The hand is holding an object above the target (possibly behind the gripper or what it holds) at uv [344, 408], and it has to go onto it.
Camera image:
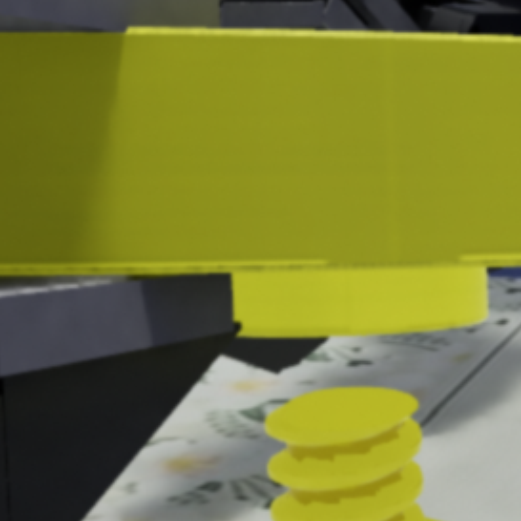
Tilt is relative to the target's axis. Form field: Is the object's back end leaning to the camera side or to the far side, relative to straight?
The back end leans 12° to the far side.
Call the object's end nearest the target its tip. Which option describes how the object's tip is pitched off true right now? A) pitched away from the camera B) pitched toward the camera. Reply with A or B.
B
